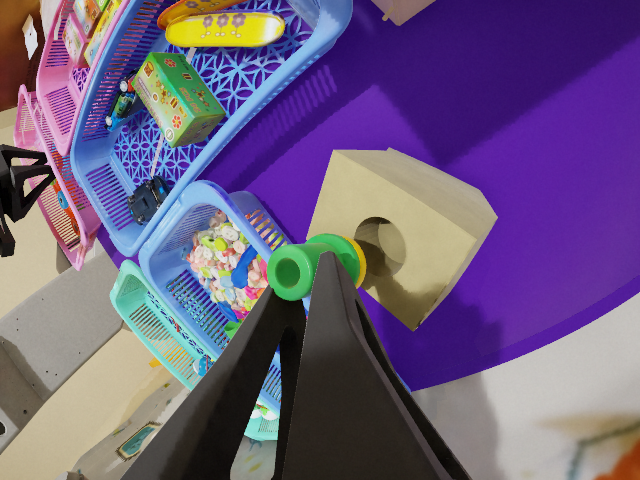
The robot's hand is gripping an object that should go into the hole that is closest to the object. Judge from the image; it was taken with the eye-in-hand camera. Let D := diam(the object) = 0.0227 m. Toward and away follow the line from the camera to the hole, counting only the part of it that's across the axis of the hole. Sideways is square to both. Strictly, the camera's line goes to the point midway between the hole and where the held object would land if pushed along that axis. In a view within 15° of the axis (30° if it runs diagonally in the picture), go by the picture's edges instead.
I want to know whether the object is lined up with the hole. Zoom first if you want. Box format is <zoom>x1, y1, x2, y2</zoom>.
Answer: <zoom>210, 130, 460, 380</zoom>
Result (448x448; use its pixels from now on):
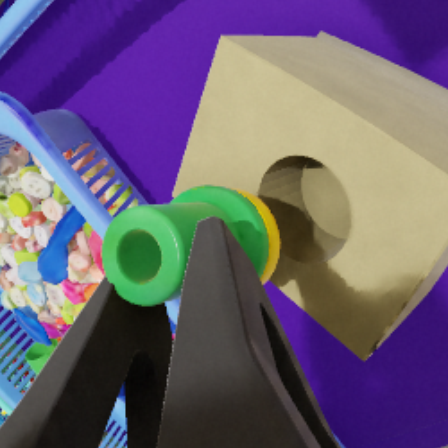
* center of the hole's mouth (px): (301, 210)
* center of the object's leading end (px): (228, 242)
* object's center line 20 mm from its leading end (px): (177, 250)
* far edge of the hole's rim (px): (263, 228)
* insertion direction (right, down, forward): [0.70, -0.23, 0.68]
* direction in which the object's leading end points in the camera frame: [0.49, 0.01, 0.87]
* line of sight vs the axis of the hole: 37°
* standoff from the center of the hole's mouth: 18 mm
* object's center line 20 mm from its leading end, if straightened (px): (154, 275)
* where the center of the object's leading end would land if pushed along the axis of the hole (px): (280, 219)
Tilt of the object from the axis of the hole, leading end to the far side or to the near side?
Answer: far side
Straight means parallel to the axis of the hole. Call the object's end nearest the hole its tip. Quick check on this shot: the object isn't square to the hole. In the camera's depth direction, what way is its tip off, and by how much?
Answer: Away from the camera, 21°
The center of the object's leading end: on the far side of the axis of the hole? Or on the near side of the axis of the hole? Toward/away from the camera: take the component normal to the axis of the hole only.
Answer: far side
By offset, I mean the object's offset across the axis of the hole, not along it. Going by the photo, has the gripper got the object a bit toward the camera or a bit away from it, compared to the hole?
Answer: A bit away from the camera, 7 mm.
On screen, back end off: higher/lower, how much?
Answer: Higher, 6°
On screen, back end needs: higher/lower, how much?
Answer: Lower, 6°
